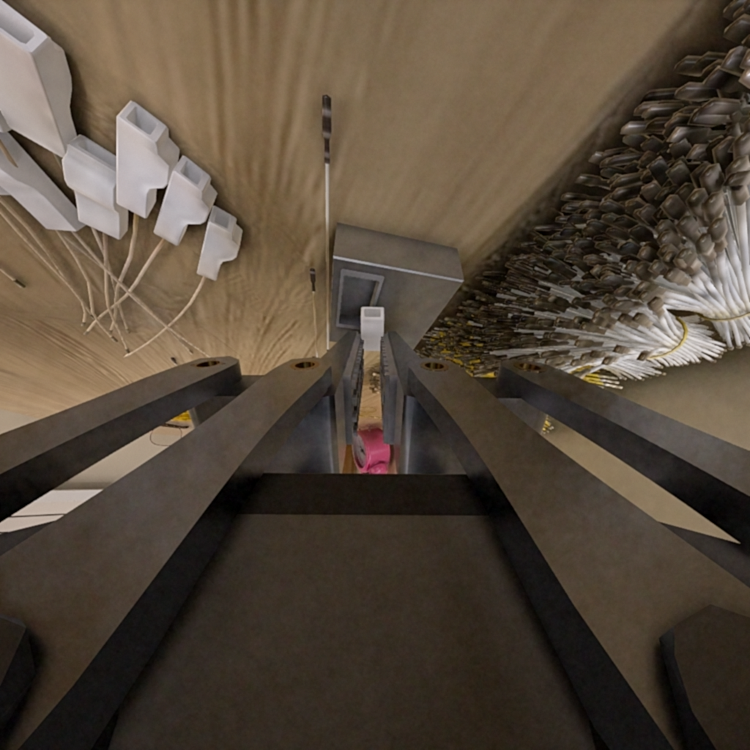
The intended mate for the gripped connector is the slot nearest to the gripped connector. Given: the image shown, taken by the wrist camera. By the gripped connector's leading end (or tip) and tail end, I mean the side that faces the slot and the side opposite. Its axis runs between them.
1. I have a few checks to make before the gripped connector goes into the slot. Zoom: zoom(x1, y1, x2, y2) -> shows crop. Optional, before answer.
zoom(300, 240, 430, 370)
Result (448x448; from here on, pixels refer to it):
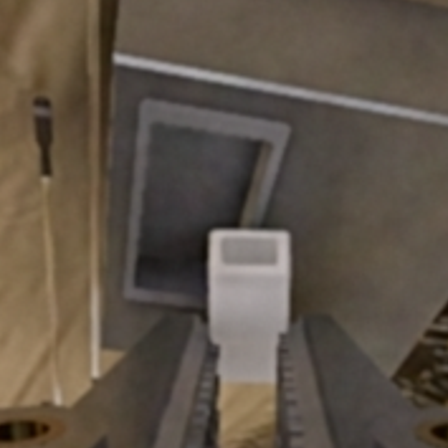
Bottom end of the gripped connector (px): [249, 294]
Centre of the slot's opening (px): [194, 224]
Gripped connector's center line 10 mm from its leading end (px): [248, 354]
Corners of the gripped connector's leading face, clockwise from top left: [210, 228], [289, 229], [280, 346], [217, 345]
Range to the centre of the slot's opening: 10.6 cm
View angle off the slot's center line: 49.1 degrees
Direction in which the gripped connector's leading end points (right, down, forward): [0.01, -0.91, 0.41]
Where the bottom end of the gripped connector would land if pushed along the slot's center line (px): [249, 274]

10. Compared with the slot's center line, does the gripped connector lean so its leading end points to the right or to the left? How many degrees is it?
Right, 0.2 degrees

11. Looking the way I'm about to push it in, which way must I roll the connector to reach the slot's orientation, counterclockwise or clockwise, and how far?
Clockwise, 11.1°.

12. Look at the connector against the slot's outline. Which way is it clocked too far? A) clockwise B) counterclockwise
B

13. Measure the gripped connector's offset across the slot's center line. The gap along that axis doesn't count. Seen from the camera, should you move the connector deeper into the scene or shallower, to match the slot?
Shallower

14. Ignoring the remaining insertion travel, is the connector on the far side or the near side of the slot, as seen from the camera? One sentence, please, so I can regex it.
It is on the far side.

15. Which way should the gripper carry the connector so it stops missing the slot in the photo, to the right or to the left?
It should carry it to the left.

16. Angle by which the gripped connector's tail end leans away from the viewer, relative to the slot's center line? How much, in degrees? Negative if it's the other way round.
-0.5
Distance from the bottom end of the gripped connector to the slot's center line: 12.6 mm
